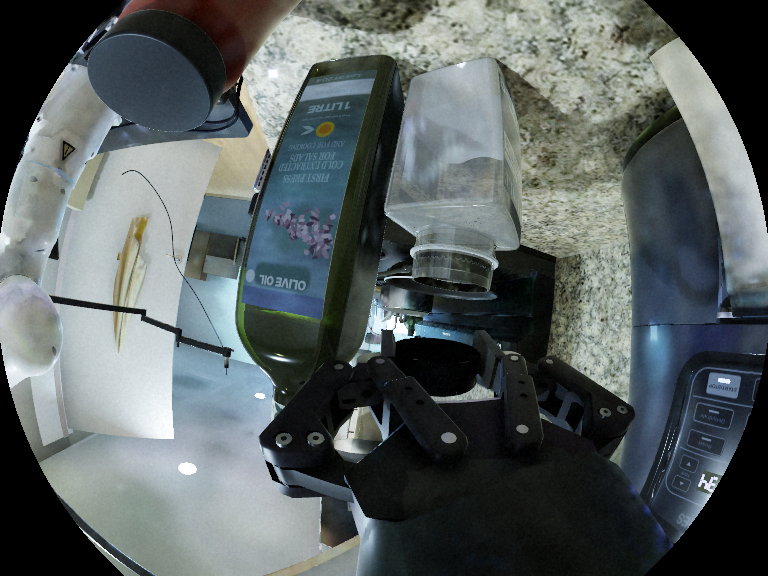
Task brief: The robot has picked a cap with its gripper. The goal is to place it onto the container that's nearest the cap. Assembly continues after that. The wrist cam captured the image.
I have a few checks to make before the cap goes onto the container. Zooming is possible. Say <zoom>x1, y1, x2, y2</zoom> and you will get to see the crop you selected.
<zoom>340, 260, 500, 420</zoom>
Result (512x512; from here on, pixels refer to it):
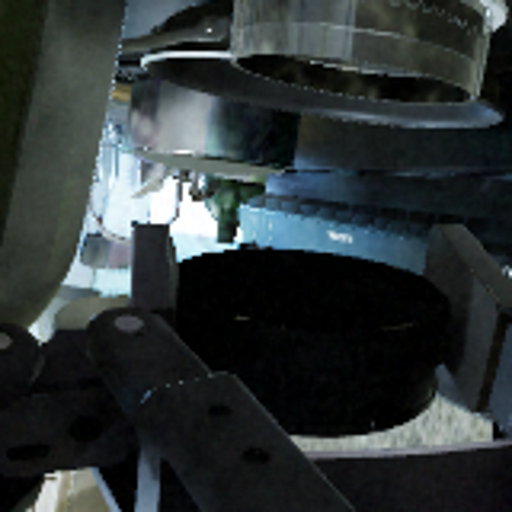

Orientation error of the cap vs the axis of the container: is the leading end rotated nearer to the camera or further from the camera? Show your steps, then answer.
If it were straight, the cap would be seen about 95° from end-on
It's seen about 106° from end-on
Its tail end leans 106 - 95 = 11° further from the camera, so its leading end points nearer to the camera
=> Nearer

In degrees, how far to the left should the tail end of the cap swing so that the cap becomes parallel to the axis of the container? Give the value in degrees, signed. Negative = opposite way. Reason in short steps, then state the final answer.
Leading end at x=308, y=284
10 mm back along its center line: x=302, y=333
If it were straight, that would be at x=298, y=335
The difference has a component of 2.9 px to the right
At about 5.22 px/mm, that's 2.9 / 5.22 = 0.6 mm
Its tail end leans asin(0.6 / 10) = 3° that way, so its leading end points to the left
=> 3
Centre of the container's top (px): x=353, y=82
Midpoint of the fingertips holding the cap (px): x=297, y=264
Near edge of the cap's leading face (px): x=300, y=330
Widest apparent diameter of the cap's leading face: 288 px
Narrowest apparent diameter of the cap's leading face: 81 px
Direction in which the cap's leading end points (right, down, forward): [0.07, -1.00, -0.07]
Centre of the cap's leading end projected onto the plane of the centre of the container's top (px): x=339, y=80
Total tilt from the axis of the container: 11 degrees
